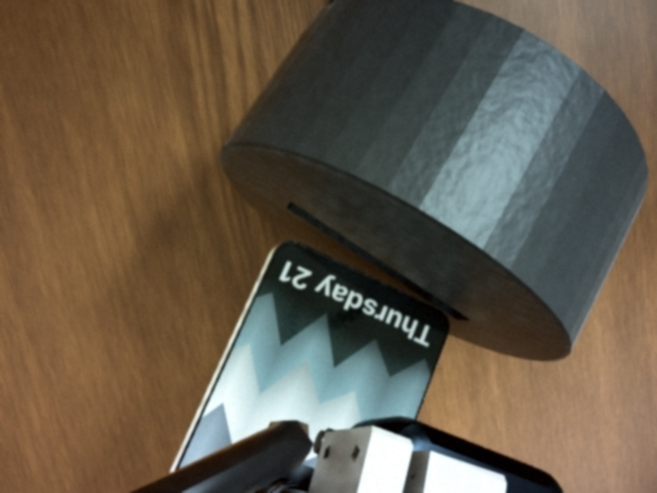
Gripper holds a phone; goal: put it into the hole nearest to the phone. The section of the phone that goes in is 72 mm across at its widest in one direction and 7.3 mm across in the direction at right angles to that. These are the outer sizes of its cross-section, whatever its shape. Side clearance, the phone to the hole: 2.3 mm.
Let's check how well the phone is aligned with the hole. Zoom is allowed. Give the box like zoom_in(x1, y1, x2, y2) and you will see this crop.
zoom_in(170, 110, 540, 480)
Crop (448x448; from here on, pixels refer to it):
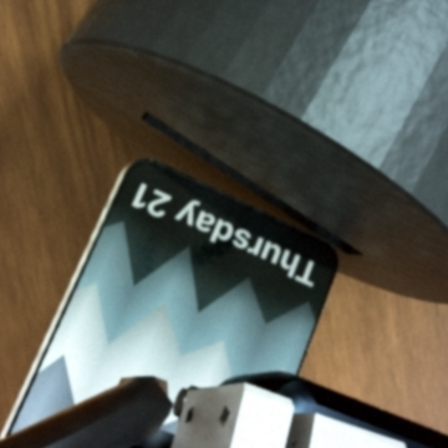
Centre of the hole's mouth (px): [252, 186]
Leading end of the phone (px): [241, 200]
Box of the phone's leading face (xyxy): [140, 152, 339, 244]
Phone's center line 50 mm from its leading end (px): [174, 361]
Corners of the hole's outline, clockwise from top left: [145, 110], [365, 255], [347, 254], [140, 118]
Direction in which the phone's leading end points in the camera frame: [0.39, -0.90, 0.19]
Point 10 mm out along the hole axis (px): [235, 215]
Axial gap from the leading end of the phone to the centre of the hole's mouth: 4.7 mm
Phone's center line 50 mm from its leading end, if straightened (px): [152, 350]
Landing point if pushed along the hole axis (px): [249, 187]
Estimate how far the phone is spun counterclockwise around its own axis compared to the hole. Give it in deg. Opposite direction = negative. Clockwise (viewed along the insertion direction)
-2
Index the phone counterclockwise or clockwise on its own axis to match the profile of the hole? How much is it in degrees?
Counterclockwise, 2°
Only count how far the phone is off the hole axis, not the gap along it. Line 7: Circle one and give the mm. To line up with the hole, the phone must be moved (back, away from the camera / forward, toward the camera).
Forward, toward the camera, 3.0 mm
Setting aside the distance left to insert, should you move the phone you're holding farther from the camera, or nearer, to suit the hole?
Nearer
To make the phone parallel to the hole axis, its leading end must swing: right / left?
Right
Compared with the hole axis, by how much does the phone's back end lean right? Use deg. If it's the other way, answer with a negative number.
8
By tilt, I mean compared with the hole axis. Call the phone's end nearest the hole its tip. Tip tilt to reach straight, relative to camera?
2° away from the camera.
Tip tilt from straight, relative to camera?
2° toward the camera.
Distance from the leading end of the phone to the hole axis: 3.1 mm
